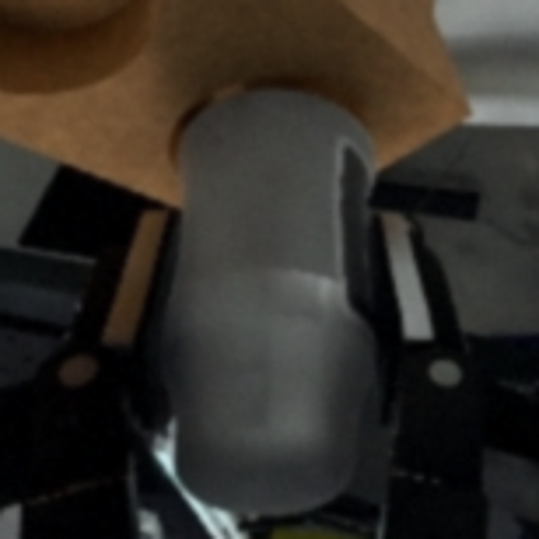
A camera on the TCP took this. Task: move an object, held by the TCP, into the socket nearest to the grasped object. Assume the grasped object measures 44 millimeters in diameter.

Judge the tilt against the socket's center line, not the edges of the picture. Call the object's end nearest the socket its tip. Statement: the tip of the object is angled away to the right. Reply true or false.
true

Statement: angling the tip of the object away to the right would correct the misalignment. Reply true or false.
false

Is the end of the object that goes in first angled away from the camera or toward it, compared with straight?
away

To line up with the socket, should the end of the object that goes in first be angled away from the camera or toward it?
toward

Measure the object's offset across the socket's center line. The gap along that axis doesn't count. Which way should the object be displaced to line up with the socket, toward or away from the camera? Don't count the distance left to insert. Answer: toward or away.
away

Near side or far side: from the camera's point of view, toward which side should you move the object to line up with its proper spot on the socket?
Far side
